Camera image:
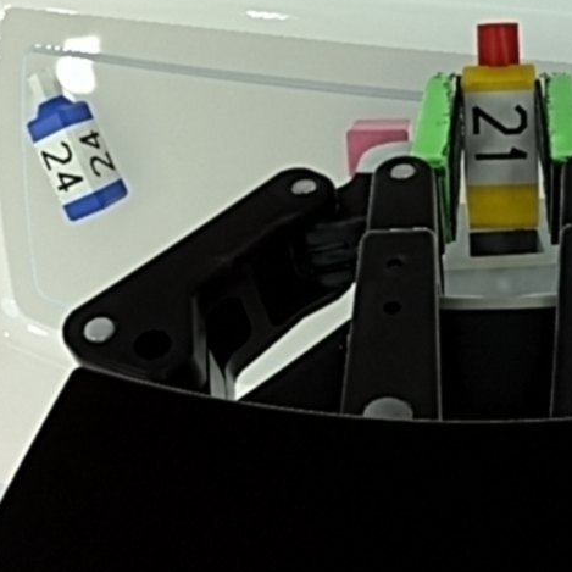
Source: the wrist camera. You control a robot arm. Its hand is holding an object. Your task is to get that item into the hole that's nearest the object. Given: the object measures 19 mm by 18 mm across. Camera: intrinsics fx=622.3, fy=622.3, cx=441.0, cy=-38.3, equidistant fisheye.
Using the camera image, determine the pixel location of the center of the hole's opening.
[505, 242]
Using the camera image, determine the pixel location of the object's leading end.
[503, 229]
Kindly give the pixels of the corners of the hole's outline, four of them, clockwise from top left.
[468, 232], [536, 228], [545, 252], [469, 257]
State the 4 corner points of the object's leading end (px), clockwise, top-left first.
[468, 227], [538, 226], [538, 229], [467, 231]
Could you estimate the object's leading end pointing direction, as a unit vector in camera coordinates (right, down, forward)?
[0.03, 0.99, -0.15]
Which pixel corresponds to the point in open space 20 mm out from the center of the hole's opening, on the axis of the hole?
[503, 175]
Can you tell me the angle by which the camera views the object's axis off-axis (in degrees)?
74 degrees
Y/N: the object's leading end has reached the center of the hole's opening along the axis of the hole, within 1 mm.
No
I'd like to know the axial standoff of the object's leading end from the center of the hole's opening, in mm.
6.4 mm
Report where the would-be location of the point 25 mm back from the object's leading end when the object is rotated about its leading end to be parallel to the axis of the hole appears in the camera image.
[500, 141]
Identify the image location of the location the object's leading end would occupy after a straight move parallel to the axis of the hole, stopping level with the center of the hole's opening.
[503, 250]
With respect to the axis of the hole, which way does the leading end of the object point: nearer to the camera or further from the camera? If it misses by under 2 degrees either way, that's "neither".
Nearer
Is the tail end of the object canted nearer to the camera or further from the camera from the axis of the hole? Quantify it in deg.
Further, 5 degrees
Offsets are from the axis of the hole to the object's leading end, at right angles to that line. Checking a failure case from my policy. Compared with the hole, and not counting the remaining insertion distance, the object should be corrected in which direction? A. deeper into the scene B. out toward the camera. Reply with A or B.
A
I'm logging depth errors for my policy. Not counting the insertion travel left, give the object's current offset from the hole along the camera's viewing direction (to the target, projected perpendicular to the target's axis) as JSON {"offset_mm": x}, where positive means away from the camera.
{"offset_mm": -5.8}
